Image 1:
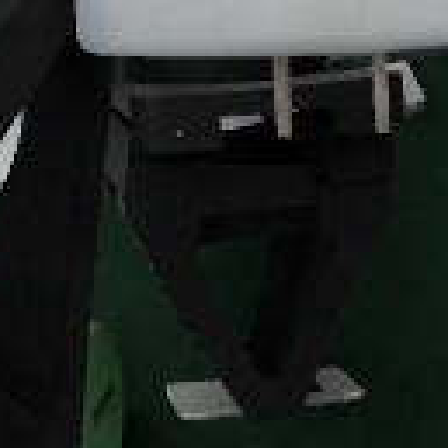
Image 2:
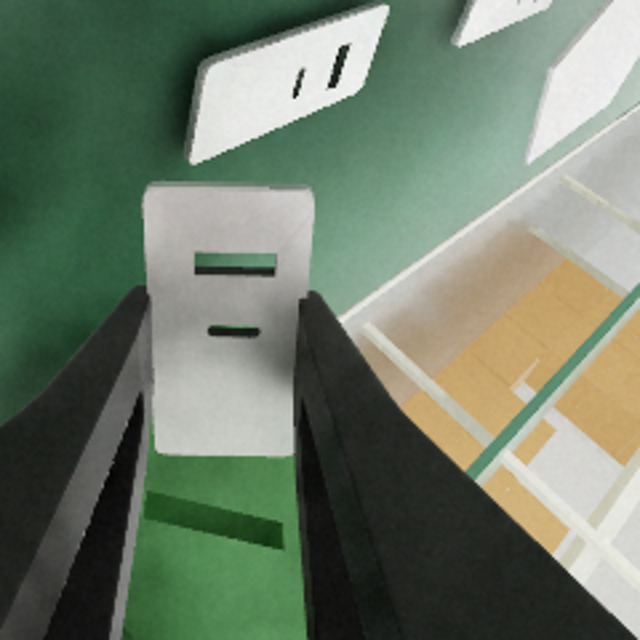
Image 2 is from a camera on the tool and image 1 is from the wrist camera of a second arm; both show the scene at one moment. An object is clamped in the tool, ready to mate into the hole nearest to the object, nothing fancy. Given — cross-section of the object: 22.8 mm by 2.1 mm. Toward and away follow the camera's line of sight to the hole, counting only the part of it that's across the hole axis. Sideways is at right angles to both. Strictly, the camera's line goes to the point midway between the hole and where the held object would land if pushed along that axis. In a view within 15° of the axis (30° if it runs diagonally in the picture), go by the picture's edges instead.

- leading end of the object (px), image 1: (172, 401)
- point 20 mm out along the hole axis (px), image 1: (177, 407)
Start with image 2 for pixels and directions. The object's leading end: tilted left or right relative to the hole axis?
right
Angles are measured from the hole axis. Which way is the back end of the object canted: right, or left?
It's canted left.
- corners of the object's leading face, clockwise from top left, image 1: (164, 384), (180, 414), (180, 420), (165, 390)
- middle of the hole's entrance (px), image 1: (103, 403)
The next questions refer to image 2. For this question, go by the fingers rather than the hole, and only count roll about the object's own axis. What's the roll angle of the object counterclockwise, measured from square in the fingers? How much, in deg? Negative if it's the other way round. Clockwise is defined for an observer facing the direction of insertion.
+1
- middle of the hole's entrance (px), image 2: (215, 520)
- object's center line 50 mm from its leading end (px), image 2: (228, 191)
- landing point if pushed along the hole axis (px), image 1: (107, 398)
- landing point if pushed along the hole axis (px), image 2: (190, 513)
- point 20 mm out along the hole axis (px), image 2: (255, 449)
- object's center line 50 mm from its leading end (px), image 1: (347, 380)
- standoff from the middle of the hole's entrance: 0.0179 m
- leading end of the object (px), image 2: (225, 450)
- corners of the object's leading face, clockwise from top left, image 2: (156, 443), (293, 446), (294, 457), (155, 454)
